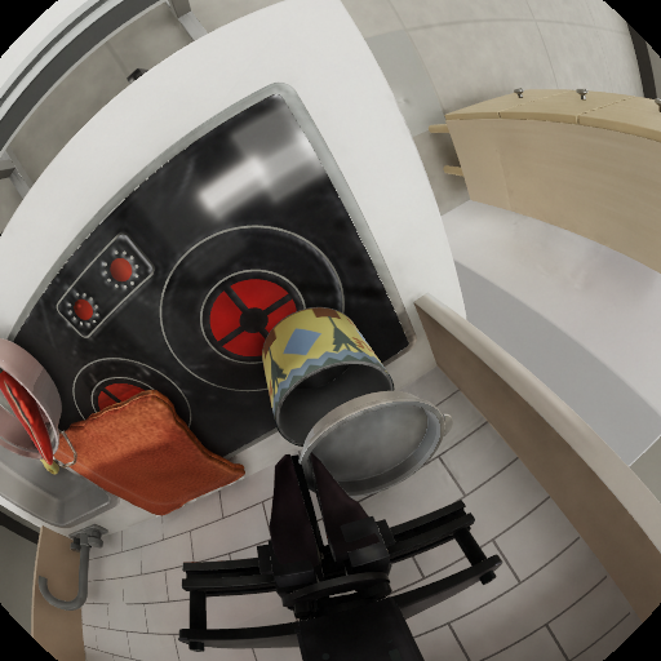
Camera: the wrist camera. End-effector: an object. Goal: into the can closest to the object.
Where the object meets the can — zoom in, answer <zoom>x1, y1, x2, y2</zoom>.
<zoom>240, 270, 480, 510</zoom>
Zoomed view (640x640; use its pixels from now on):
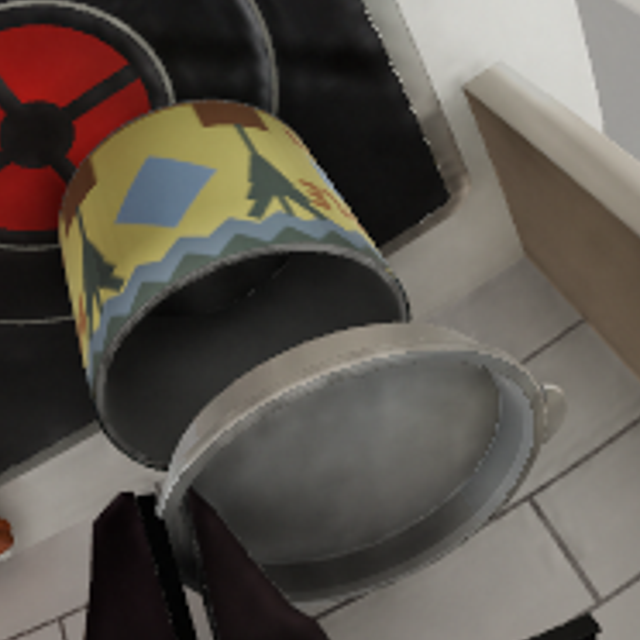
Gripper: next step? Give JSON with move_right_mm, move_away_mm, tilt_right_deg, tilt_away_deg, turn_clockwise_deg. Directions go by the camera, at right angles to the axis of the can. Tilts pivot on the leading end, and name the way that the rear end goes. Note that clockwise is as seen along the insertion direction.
{"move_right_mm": -7.1, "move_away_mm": 3.7, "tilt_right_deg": 2, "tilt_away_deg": 5, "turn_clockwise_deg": 0}
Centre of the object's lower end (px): (343, 457)
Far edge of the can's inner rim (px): (297, 450)
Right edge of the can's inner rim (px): (400, 308)
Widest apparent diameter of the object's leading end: 354 px
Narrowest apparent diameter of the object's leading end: 205 px
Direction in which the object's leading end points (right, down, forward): [-0.24, -0.47, 0.85]
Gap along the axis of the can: 26 mm
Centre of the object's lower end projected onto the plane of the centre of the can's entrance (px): (289, 348)
